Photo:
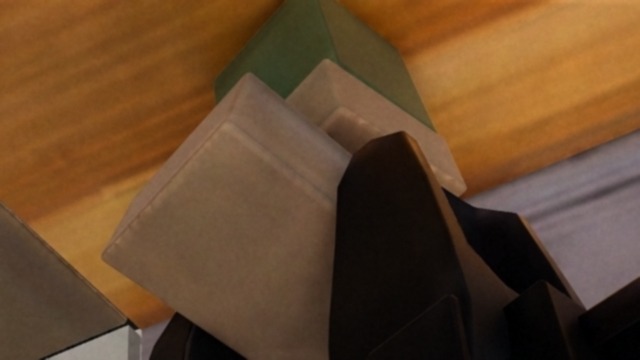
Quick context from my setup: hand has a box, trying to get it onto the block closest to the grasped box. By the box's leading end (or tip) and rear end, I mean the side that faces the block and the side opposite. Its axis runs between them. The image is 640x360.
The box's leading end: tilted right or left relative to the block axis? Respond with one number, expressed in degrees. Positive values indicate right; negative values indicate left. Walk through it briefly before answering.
Leading end at [346, 257]
10 mm back along its center line: [340, 302]
If it were straight, that would be at [359, 310]
The difference has a component of 16.2 px left
At about 7.16 px/mm, that's 16.2 / 7.16 = 2.3 mm
Its rear end leans asin(2.3 / 10) = 13° that way, so its leading end points right
Answer: 13

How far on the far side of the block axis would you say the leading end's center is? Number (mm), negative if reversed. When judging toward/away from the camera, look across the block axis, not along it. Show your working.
Leading end at [346, 257], block at [347, 208]
Gap along the axis ≈ 11.8 mm
Pushed straight on, it lands at [331, 203]
Its miss has a component of 8.8 px closer to the camera
Scale that way ≈ 4.33 px/mm
Offset = 8.8 / 4.33 = 2.0 mm
Answer: -2.0

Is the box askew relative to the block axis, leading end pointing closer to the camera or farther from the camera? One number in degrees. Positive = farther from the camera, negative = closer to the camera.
13

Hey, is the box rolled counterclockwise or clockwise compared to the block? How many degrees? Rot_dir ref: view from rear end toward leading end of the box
1° counterclockwise

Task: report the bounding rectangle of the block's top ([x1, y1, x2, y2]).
[218, 105, 471, 290]

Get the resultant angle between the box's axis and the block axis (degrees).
18
